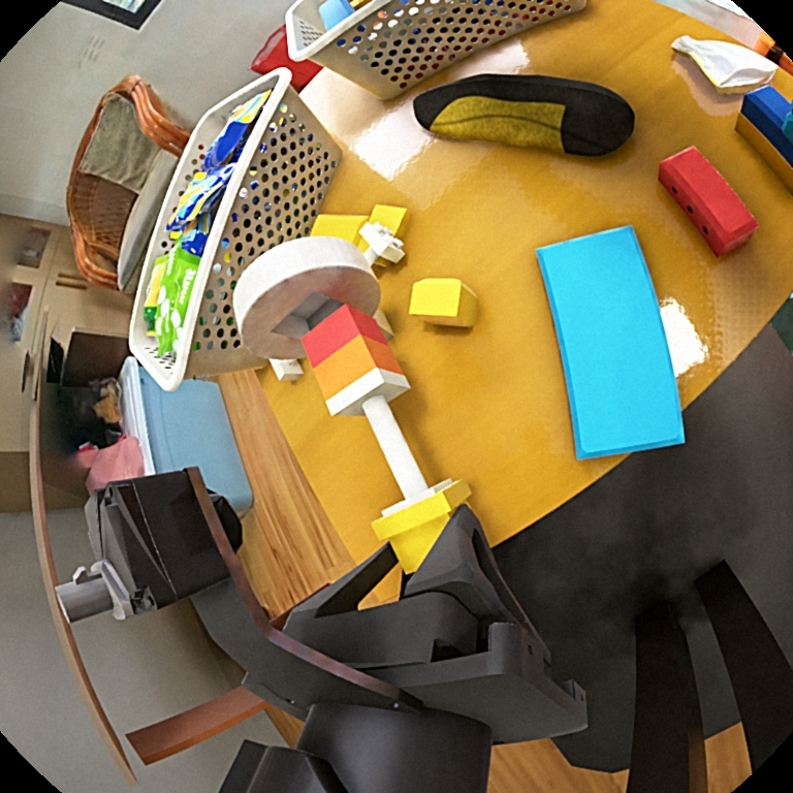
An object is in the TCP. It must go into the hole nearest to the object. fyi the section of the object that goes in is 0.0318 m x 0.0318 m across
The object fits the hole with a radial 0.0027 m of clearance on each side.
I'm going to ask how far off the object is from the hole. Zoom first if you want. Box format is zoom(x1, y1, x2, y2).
zoom(190, 200, 580, 590)
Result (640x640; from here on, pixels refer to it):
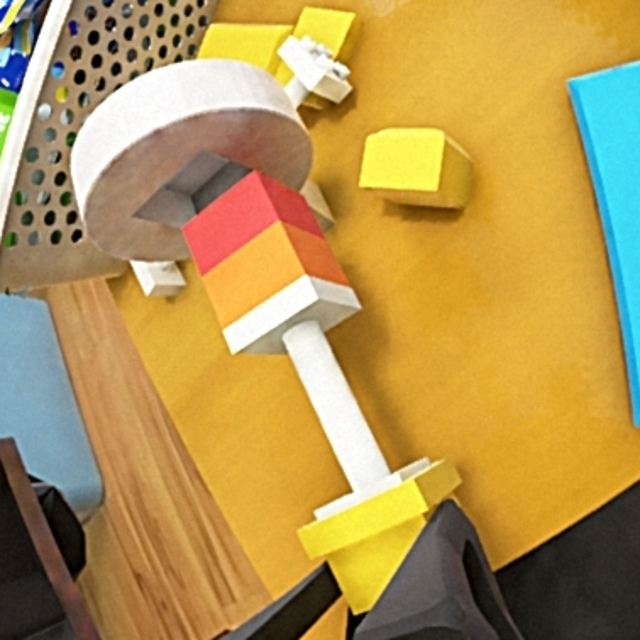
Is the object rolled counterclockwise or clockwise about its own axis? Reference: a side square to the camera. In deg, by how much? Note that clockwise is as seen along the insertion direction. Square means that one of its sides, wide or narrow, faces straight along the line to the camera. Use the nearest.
24.3° counterclockwise
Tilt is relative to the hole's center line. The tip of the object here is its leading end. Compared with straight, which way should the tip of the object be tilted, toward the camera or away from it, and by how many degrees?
Away from the camera, 1.7°
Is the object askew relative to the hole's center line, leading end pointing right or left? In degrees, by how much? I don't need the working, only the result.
1.6° left
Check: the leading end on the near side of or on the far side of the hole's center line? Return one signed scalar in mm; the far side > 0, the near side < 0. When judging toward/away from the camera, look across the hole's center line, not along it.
-3.6
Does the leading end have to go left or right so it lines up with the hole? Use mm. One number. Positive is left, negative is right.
11.8
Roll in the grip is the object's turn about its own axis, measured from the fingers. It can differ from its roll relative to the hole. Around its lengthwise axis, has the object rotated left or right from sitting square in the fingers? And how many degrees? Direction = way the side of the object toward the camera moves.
2.7° right
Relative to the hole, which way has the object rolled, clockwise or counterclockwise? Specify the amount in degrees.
5.4° clockwise
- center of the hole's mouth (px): [202, 195]
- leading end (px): [245, 211]
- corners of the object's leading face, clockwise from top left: [182, 228], [255, 170], [304, 196], [237, 245]
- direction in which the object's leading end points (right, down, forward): [-0.43, -0.87, 0.26]
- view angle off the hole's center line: 56.3°
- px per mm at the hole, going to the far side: 1.6
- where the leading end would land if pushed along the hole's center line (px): [231, 177]
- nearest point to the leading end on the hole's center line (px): [214, 229]
